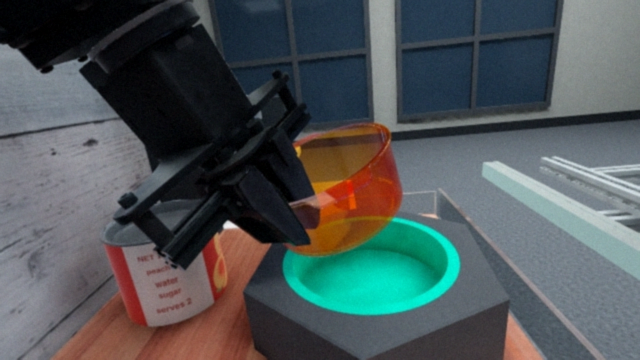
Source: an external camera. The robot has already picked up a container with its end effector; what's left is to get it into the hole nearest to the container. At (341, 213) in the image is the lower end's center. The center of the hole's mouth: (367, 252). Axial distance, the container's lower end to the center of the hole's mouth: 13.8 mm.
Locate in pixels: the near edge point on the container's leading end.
(345, 253)

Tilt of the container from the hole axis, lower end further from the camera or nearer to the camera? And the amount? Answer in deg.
further, 9 degrees

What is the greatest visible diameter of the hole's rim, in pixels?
155 px

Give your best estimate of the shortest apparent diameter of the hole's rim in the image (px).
86 px

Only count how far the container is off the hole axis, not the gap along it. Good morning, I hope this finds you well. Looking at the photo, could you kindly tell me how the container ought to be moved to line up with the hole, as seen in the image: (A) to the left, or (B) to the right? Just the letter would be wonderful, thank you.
B

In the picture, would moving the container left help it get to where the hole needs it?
No

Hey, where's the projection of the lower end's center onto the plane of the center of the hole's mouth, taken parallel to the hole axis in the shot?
(343, 233)

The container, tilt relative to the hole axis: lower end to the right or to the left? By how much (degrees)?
right, 17 degrees

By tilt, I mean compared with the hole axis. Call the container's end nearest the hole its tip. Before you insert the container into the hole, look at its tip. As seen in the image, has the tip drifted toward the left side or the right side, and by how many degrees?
The right side, 17 degrees

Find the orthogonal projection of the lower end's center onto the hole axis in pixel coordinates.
(366, 230)

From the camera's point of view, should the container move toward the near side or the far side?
Toward the near side.

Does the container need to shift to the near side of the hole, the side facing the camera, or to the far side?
near

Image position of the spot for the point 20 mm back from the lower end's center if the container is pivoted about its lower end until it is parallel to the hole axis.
(338, 182)
